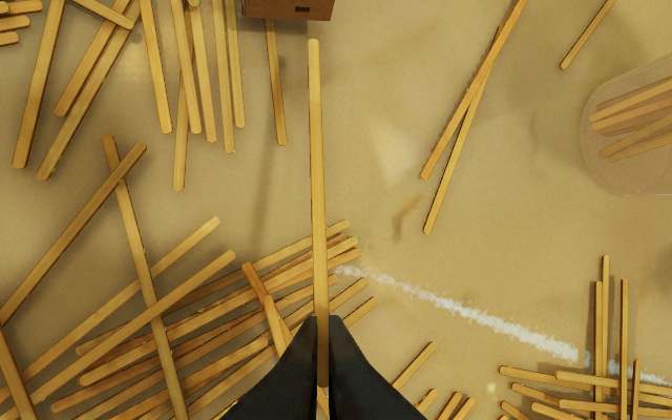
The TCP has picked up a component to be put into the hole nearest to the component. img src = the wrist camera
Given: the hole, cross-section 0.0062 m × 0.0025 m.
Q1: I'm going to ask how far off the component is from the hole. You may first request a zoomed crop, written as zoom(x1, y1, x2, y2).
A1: zoom(240, 0, 370, 130)
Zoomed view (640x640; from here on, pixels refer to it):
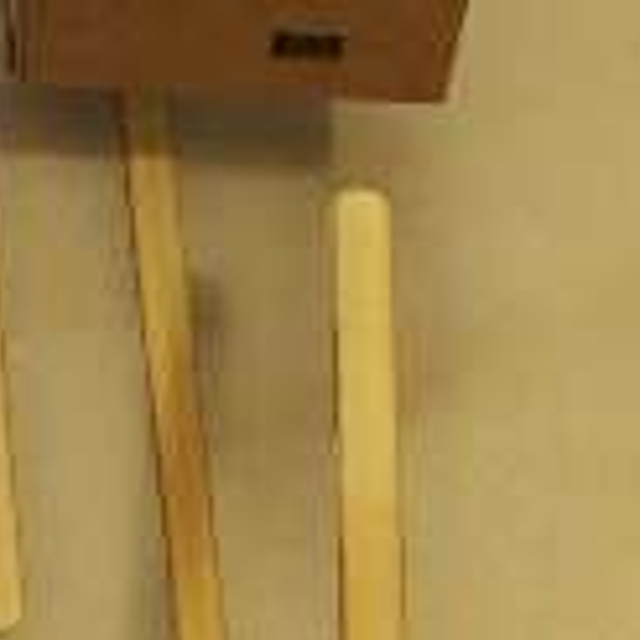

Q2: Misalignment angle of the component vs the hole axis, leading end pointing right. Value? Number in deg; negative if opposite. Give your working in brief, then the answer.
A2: Leading end at (360, 195)
30 mm back along its center line: (369, 492)
If it were straight, that would be at (411, 491)
The difference has a component of 42.2 px left
At about 12.51 px/mm, that's 42.2 / 12.51 = 3.4 mm
Its rear end leans asin(3.4 / 30) = 7° that way, so its leading end points right
Answer: 7

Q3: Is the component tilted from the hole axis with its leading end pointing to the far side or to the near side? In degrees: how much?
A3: Far side, 1 deg

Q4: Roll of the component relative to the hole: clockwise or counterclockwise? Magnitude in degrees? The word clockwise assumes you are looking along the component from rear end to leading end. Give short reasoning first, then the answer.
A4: Across its leading end, its midline runs from (333, 192) to (387, 199)
Matched to the hole, that would run from (333, 192) to (387, 199)
So it's rolled about 0°
Answer: 0 deg
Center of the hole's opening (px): (306, 46)
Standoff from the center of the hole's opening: 16.4 mm
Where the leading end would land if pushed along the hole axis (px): (334, 49)
